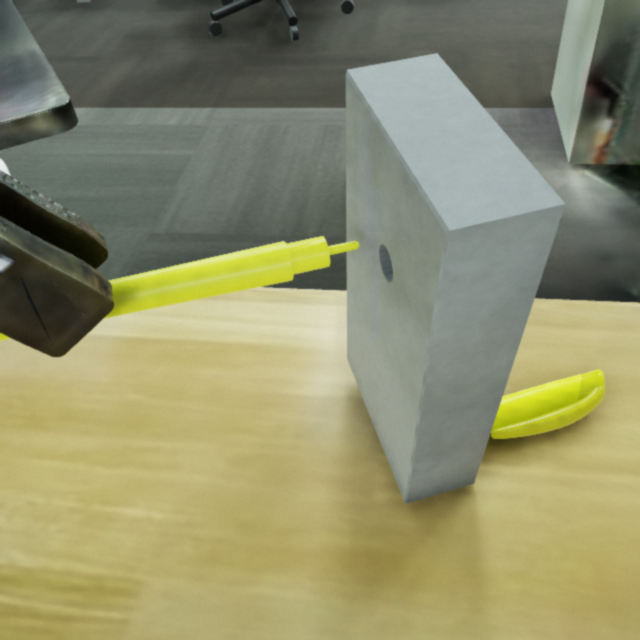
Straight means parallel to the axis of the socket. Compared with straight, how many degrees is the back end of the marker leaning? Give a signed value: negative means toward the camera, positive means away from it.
-2°
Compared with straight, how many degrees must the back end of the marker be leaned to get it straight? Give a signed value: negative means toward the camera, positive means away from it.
+2°
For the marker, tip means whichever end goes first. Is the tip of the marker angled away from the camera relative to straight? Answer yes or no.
yes
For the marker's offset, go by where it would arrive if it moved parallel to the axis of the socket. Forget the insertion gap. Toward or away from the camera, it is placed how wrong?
Too far away from the camera
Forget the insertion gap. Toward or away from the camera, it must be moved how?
Toward the camera
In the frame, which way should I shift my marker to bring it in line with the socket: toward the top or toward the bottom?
bottom
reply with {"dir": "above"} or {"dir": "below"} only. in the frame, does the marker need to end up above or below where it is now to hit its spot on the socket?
{"dir": "below"}
